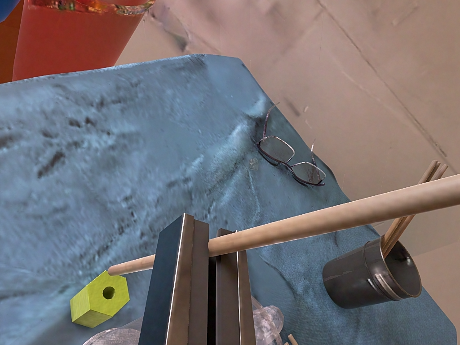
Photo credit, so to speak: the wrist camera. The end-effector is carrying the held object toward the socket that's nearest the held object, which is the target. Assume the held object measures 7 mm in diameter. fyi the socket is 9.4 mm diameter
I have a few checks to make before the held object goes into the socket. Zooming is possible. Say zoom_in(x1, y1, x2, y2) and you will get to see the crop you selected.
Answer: zoom_in(50, 240, 150, 340)
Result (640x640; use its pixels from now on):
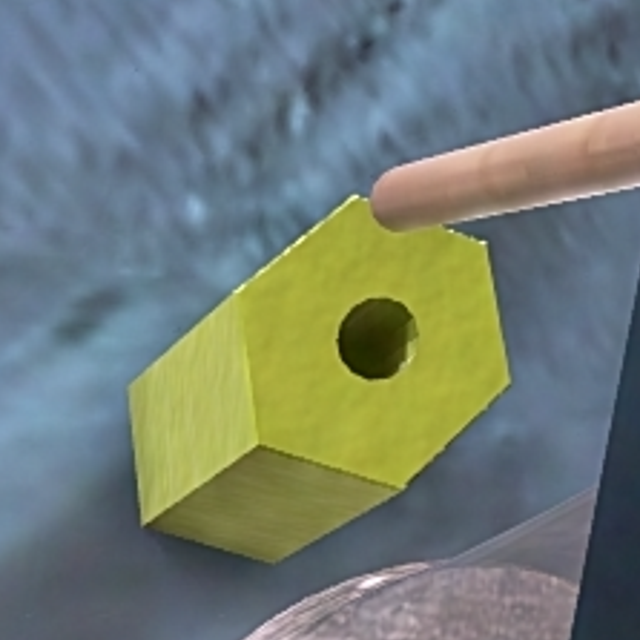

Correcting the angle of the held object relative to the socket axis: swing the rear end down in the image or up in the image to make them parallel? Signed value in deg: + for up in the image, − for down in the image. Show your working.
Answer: Leading end at x=401, y=199
50 mm back along its center line: x=574, y=159
If it were straight, that would be at x=588, y=43
The difference has a component of 110.8 px down in the image
At about 10.61 px/mm, that's 110.8 / 10.61 = 10.4 mm
Its rear end leans asin(10.4 / 50) = 12° that way, so its leading end points up in the image
Final answer: 12

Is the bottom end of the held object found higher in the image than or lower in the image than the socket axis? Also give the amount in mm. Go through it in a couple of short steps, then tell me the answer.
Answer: Leading end at x=401, y=199, socket at x=378, y=338
Gap along the axis ≈ 25.1 mm
Pushed straight in, it lands at x=326, y=262
Its miss has a component of 65.1 px up in the image
Scale that way ≈ 8.95 px/mm
Offset = 65.1 / 8.95 = 7.3 mm
Final answer: 7.3 mm higher

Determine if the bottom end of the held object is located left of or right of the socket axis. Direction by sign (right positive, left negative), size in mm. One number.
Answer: -7.8

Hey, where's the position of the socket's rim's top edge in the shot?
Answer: x=387, y=297

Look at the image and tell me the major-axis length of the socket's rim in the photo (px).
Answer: 86

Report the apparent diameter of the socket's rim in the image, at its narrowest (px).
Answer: 79

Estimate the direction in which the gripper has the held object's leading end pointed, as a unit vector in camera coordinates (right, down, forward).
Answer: [-0.59, 0.31, 0.75]

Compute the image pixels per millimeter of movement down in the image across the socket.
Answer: 9.0

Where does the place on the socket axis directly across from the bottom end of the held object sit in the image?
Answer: x=457, y=281
